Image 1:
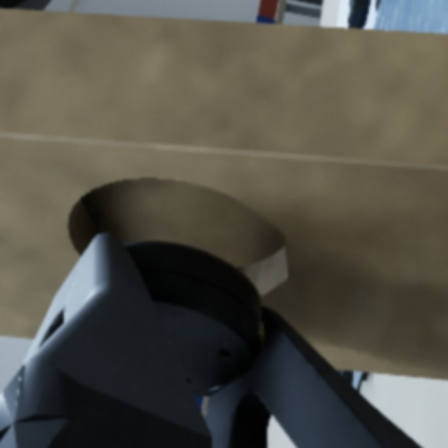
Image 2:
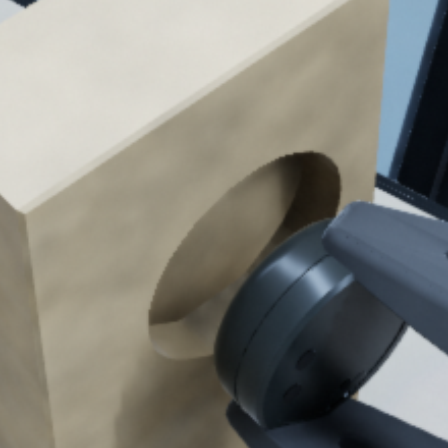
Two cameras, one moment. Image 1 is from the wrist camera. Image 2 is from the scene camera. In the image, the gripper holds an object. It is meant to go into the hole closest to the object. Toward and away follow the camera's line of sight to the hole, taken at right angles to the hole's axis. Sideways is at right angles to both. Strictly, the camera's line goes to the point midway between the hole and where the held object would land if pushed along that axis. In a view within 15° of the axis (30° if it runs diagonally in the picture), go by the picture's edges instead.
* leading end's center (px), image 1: [174, 280]
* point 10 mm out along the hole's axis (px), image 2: [297, 304]
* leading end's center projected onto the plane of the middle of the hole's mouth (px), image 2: [247, 260]
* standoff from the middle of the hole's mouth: 6 mm
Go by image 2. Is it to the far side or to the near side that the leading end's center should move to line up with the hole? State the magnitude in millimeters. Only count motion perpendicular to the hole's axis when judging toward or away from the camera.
0 mm
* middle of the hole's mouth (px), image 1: [179, 246]
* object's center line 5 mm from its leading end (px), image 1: [168, 307]
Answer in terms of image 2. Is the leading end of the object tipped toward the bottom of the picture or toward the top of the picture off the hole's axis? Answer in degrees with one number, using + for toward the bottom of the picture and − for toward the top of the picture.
0
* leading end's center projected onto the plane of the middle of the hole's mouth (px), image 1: [181, 246]
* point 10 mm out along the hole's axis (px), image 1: [167, 300]
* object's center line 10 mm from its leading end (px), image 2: [330, 335]
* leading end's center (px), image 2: [279, 288]
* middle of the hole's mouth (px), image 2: [247, 258]
